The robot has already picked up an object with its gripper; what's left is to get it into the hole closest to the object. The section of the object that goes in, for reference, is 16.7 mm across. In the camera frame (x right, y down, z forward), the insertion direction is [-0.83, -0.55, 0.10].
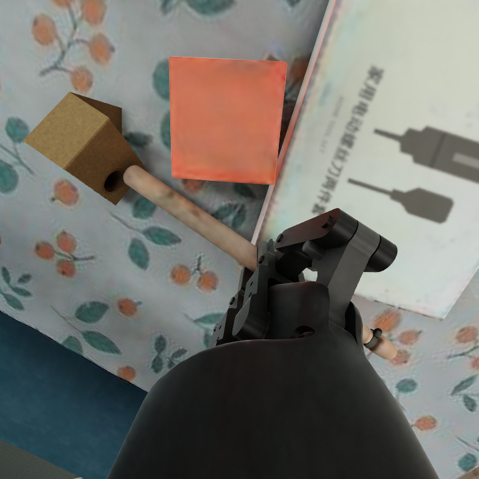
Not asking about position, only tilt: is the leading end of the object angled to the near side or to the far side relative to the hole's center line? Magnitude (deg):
Near side, 1°
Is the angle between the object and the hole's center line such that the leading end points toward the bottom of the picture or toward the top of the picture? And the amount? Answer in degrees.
0°
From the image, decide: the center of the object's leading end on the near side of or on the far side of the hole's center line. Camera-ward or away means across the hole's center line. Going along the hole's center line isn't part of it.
Far side
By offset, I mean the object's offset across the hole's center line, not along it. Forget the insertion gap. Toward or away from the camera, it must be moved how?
Toward the camera
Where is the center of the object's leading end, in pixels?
[128, 172]
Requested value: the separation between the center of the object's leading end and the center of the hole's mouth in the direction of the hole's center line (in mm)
3.4 mm
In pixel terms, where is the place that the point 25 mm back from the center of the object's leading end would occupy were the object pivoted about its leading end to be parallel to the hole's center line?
[153, 189]
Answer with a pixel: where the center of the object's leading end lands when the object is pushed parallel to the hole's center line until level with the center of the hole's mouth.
[124, 169]
